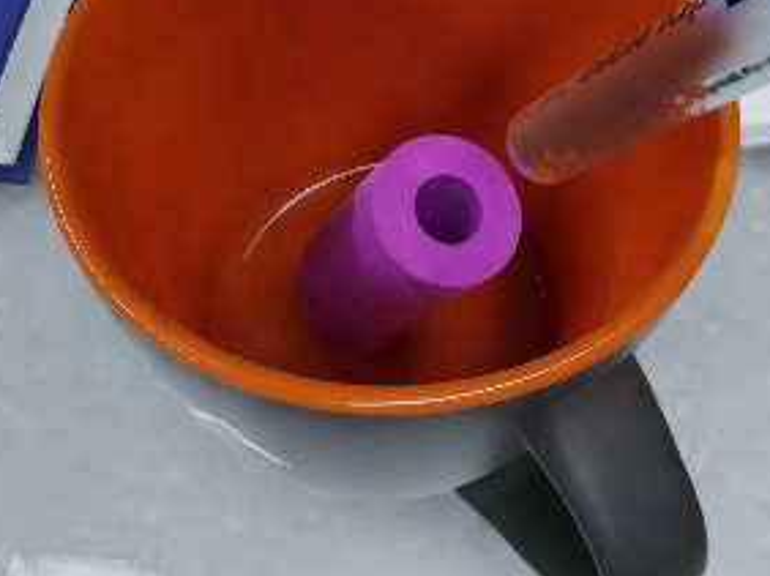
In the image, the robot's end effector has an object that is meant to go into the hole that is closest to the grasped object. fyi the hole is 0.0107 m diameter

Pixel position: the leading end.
[541, 146]

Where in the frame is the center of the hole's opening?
[449, 209]

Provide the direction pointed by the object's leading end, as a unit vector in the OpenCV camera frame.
[-0.37, -0.07, 0.93]

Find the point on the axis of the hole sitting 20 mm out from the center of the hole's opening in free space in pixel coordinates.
[508, 165]

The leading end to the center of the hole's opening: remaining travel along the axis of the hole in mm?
28.0 mm

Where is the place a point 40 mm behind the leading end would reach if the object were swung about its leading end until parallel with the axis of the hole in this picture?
[749, 6]

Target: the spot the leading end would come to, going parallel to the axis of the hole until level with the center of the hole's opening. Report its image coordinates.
[452, 210]

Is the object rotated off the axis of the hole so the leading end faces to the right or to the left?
right

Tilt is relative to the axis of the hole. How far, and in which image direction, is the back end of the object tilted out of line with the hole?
3° to the left

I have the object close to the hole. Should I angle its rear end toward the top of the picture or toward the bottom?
Top

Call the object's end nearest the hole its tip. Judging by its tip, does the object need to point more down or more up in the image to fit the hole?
down

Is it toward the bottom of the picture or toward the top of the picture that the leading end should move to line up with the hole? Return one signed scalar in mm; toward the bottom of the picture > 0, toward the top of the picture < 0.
-0.1

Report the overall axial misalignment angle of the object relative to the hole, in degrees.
7 deg
